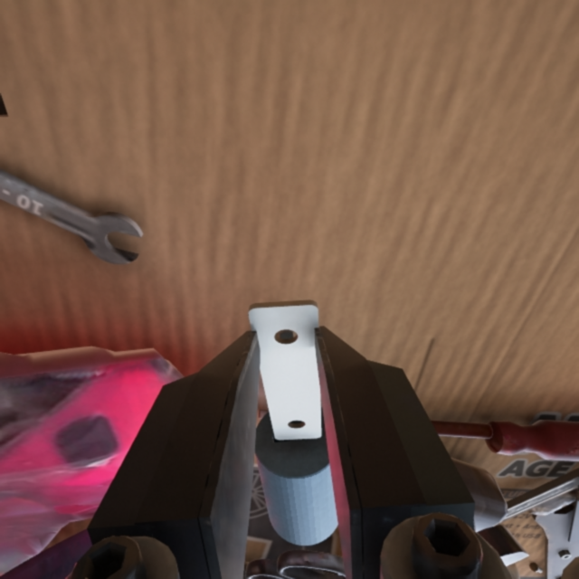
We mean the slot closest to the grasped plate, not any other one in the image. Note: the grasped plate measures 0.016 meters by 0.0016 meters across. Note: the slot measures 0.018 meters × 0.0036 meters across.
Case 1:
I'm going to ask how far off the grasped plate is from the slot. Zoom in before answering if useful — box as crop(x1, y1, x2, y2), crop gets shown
crop(190, 270, 420, 500)
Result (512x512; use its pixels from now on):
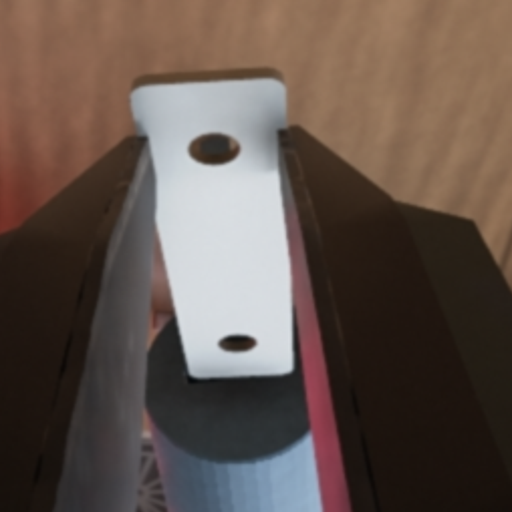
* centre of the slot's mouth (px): (238, 368)
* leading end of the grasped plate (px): (241, 371)
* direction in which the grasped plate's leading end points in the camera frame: [0.07, 0.70, 0.71]
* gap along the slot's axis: 7.9 mm
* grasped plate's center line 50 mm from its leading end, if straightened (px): (214, 125)
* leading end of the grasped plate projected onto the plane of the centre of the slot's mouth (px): (244, 400)
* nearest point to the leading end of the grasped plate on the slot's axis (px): (235, 338)

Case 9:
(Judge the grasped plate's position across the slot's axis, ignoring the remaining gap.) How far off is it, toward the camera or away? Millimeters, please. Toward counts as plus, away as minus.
+6.1 mm

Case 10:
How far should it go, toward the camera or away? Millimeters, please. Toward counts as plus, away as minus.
-6.1 mm

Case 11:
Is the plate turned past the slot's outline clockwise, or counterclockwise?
clockwise

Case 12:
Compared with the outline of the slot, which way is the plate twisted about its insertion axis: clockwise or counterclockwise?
It's twisted clockwise.

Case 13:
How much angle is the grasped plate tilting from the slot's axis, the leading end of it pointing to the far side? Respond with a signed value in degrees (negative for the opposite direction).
+11

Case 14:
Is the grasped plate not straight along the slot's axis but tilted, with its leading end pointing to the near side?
no
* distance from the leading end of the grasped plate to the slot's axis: 6.1 mm
